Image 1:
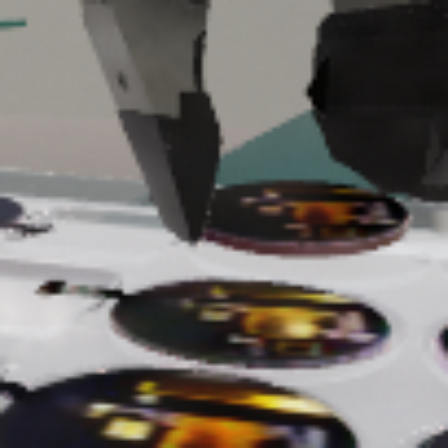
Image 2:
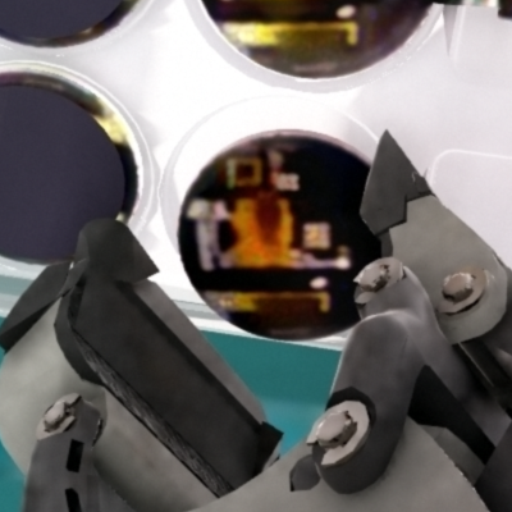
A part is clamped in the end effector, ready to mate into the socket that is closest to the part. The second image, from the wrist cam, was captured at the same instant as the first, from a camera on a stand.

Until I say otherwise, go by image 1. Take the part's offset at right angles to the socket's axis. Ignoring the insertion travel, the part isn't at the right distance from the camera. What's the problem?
It's too far from the camera.
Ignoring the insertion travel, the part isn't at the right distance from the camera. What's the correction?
Bring it closer to the camera.
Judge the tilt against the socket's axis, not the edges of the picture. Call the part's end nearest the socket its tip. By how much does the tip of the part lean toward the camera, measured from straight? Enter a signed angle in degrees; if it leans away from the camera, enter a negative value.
-5°
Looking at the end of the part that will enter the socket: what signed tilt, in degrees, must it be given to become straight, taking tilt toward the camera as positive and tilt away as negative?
5°
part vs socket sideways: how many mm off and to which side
2 mm, left
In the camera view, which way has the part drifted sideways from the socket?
To the left
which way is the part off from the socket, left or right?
left
